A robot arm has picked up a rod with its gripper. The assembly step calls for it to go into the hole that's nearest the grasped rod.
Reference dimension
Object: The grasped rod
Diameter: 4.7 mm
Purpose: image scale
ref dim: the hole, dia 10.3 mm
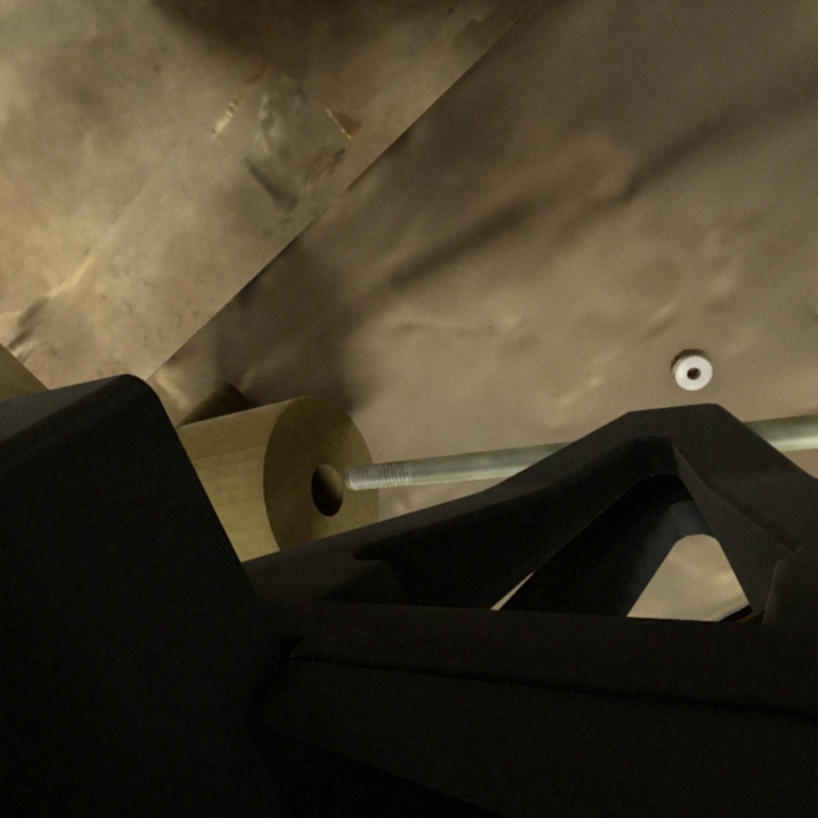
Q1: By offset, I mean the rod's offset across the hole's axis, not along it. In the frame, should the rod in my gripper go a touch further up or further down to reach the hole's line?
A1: down
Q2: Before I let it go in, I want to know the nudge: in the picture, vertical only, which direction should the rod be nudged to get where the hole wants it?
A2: Down
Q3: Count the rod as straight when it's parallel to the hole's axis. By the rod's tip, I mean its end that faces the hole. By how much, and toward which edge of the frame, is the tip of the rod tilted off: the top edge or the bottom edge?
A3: 3° toward the top edge
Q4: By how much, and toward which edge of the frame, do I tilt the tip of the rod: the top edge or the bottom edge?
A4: 3° toward the bottom edge
